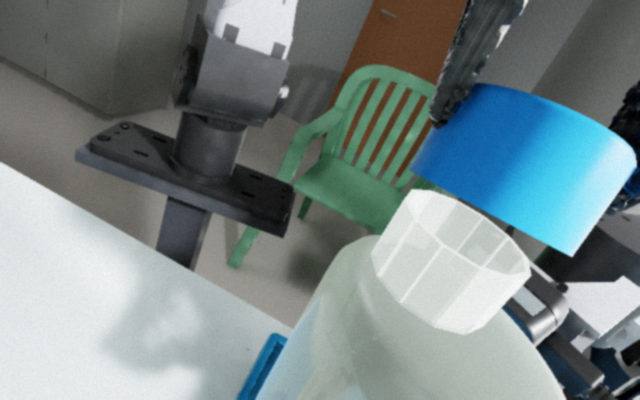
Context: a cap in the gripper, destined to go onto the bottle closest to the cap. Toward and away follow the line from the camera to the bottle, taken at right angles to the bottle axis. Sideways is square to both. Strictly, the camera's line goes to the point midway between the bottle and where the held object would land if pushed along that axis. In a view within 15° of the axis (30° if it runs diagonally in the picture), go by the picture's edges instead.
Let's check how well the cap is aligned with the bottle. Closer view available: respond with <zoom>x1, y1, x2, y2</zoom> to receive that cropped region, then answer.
<zoom>360, 80, 610, 330</zoom>
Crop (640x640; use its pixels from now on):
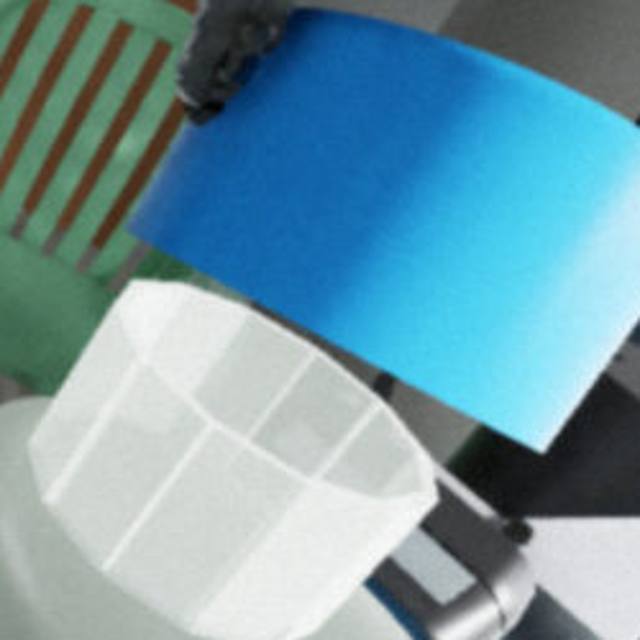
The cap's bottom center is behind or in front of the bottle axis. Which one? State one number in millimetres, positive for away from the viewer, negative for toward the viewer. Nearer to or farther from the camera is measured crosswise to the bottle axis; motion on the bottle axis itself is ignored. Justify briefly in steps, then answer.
Bottom at (314, 330), bottle at (272, 380)
Gap along the axis ≈ 6.2 mm
Pushed straight on, it lands at (274, 383)
Its miss has a component of 1.0 px toward the viewer
Scale that way ≈ 3.76 px/mm
Offset = 1.0 / 3.76 = 0.3 mm
Answer: -0.3
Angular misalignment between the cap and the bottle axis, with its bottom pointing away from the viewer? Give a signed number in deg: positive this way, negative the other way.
-16
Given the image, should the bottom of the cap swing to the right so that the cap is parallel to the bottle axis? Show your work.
Bottom at (314, 330)
20 mm back along its center line: (443, 128)
If it were straight, that would be at (465, 132)
The difference has a component of 20.8 px to the left
At about 13.18 px/mm, that's 20.8 / 13.18 = 1.6 mm
Its tail end leans asin(1.6 / 20) = 5° that way, so its bottom points to the right
Answer: no
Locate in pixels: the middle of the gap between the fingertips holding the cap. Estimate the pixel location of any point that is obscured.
(386, 210)
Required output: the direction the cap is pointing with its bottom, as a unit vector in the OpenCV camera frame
[-0.46, 0.87, 0.19]
